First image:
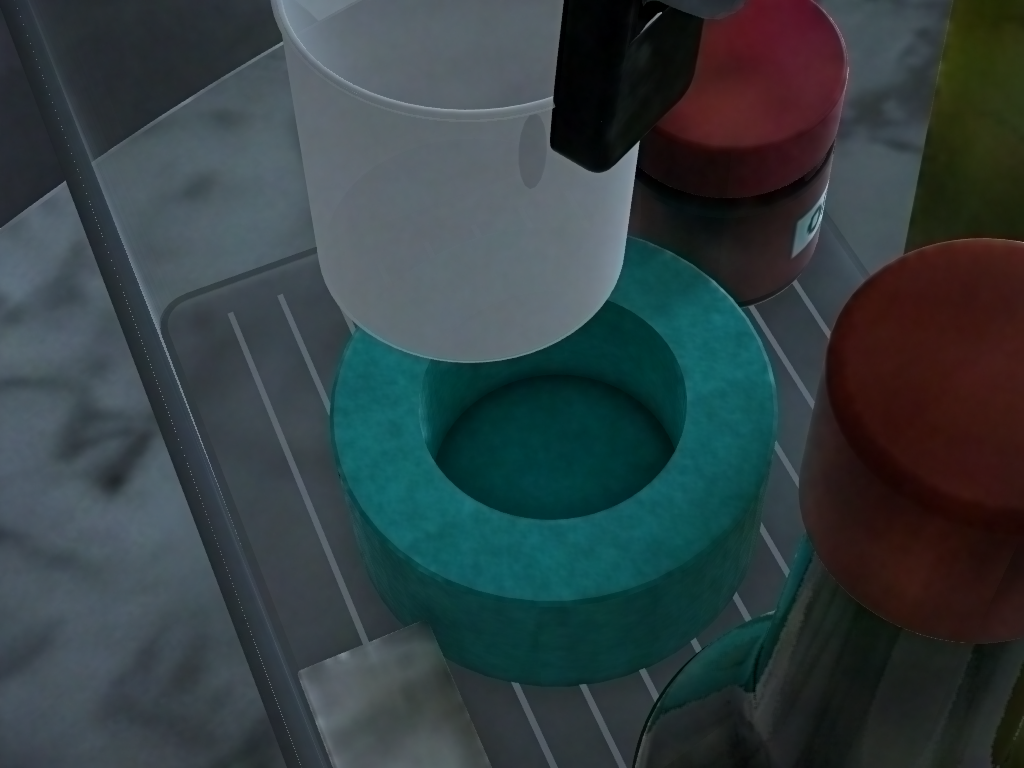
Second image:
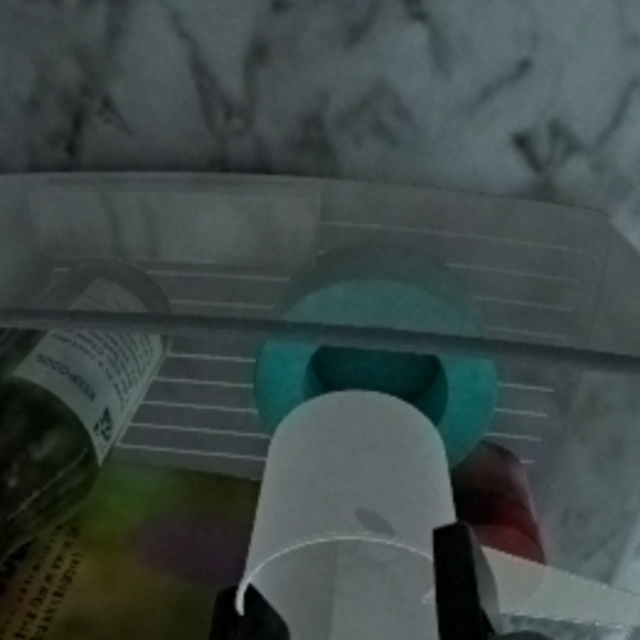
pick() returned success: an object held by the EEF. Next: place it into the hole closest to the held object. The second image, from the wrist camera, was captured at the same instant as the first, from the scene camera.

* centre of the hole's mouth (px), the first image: x=552, y=400
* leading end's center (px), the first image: x=471, y=244
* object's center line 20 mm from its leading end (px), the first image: x=470, y=146
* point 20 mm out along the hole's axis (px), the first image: x=549, y=336
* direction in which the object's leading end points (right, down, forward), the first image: [-0.01, 0.59, 0.81]
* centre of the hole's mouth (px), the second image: x=375, y=393
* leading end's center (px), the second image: x=357, y=462
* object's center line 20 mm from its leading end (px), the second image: x=355, y=518
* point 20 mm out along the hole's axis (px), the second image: x=373, y=426
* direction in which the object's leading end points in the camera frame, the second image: [0.11, -0.64, 0.76]
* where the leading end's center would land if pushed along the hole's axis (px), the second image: x=364, y=355
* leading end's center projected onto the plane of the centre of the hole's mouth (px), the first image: x=493, y=446

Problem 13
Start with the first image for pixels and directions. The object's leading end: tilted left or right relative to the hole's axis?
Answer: left

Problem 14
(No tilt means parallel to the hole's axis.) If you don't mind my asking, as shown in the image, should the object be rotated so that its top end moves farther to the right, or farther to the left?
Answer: Its top end should move 3° farther to the left.

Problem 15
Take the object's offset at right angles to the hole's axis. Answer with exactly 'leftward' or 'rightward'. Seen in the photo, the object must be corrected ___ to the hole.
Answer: rightward

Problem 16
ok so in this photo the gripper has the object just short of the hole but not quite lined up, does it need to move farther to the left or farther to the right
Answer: farther to the right

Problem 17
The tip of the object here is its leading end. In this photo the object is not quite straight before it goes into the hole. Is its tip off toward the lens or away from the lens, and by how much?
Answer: Toward the lens, 3°

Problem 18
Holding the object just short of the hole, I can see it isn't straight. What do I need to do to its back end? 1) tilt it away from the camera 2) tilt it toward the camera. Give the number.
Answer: 2

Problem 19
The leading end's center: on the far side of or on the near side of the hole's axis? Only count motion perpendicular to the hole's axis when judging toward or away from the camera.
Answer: near side

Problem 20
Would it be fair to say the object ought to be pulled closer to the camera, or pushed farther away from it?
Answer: pushed
